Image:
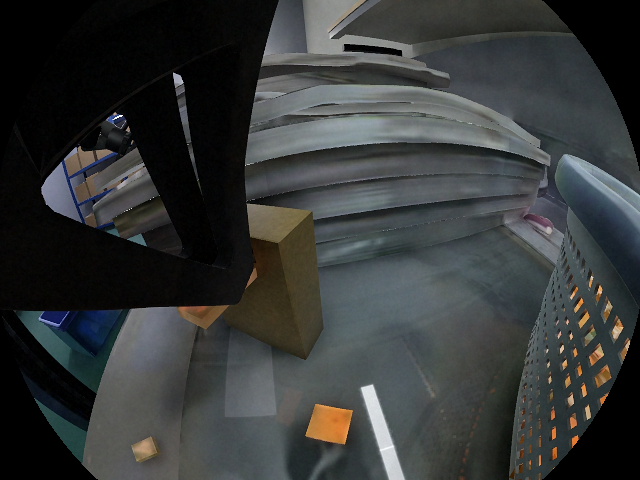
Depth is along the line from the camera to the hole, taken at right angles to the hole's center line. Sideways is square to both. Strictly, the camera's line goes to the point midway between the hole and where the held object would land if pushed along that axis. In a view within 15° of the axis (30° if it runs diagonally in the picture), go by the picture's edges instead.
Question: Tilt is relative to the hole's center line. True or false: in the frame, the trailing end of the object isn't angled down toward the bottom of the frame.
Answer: True
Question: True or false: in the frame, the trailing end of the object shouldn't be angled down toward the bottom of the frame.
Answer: False
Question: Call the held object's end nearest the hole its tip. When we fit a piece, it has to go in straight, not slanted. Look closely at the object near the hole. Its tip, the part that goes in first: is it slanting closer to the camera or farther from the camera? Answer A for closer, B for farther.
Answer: B
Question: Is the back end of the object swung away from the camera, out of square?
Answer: No
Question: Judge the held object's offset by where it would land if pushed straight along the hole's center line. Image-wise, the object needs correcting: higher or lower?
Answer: Higher
